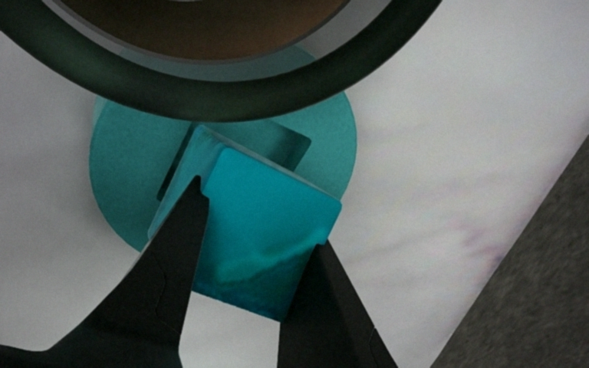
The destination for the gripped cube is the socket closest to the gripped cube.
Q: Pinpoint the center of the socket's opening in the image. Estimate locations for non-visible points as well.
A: (233, 168)
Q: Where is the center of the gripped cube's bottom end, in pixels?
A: (223, 202)
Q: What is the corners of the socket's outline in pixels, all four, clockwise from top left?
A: (207, 91), (313, 139), (255, 232), (151, 198)
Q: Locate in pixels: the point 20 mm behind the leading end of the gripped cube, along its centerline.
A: (239, 216)
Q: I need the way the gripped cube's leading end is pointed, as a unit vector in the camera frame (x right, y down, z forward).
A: [-0.37, -0.17, 0.91]
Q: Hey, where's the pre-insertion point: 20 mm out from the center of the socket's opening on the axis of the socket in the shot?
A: (246, 198)
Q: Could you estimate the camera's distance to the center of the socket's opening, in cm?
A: 17.4 cm
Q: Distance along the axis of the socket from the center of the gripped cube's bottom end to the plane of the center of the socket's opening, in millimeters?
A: 13.3 mm
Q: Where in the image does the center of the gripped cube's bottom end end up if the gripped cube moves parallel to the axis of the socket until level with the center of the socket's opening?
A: (216, 182)
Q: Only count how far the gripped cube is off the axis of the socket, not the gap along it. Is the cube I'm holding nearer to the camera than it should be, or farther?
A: It's farther than it should be.
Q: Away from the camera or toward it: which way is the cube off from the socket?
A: away
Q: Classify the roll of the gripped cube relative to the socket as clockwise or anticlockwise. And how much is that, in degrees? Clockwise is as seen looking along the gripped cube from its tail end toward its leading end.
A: 4 deg clockwise
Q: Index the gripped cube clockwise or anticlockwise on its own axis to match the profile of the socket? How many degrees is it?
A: 4 deg anticlockwise
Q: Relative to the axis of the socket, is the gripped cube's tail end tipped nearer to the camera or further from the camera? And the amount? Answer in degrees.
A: 18 deg nearer
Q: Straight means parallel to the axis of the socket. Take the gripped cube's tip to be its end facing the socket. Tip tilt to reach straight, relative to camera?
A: 18° toward the camera.
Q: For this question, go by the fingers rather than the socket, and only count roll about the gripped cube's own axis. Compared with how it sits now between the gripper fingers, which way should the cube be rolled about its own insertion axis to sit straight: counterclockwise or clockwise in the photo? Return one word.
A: counterclockwise
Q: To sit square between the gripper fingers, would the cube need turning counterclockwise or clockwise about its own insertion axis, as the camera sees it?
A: Counterclockwise
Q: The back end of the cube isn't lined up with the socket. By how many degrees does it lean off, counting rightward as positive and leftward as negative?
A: +10°
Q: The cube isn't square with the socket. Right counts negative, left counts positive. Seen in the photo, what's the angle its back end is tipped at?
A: -10°
